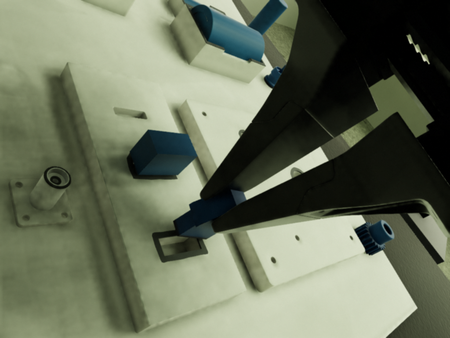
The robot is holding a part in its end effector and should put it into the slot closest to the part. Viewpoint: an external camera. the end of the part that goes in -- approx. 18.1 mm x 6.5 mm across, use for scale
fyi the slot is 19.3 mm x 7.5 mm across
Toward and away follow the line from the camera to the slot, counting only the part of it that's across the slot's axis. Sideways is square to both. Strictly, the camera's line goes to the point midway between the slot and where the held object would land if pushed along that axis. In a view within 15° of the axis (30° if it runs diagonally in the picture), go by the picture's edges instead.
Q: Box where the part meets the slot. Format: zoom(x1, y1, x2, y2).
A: zoom(150, 160, 280, 290)
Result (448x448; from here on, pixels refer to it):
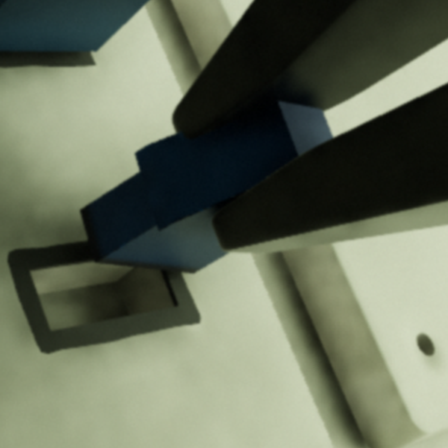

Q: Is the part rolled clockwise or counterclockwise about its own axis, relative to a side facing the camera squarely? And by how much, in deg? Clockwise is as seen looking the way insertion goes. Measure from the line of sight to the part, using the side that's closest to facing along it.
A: clockwise, 24°

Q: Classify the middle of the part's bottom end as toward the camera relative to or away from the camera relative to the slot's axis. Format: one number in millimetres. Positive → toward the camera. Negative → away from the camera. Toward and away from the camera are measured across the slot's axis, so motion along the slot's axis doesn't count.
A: -5.2
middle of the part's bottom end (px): (139, 242)
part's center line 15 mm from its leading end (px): (237, 183)

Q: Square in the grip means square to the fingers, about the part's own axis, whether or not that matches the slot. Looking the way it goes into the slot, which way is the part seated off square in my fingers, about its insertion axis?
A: Clockwise

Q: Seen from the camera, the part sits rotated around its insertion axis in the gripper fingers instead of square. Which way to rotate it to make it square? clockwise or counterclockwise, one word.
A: counterclockwise
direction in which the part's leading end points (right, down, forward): [-0.77, 0.51, 0.39]
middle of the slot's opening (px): (106, 288)

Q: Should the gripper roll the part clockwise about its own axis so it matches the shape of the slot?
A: no

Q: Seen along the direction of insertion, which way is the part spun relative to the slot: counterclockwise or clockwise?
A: It's spun clockwise.
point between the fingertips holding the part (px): (222, 196)

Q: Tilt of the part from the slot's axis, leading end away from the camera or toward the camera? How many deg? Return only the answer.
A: toward, 11°

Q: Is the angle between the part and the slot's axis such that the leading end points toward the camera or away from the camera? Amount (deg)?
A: toward, 11°
